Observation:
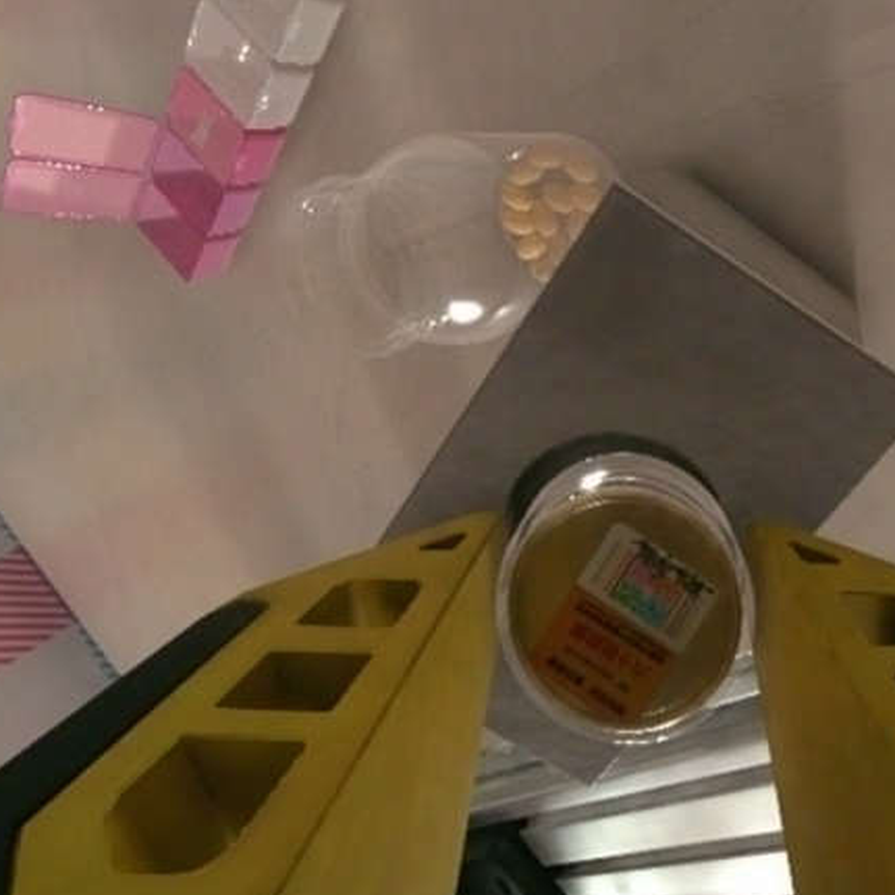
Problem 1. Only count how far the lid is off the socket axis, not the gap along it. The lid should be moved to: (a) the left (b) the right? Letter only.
a
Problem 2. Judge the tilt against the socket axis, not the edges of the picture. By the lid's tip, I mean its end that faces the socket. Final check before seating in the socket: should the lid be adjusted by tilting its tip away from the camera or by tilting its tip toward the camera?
It should be adjusted by tilting its tip 15.9° toward the camera.
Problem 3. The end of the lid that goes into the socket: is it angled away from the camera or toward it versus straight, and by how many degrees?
Away from the camera, 15.9°
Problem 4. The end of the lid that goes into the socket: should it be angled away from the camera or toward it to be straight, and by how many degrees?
Toward the camera, 15.9°
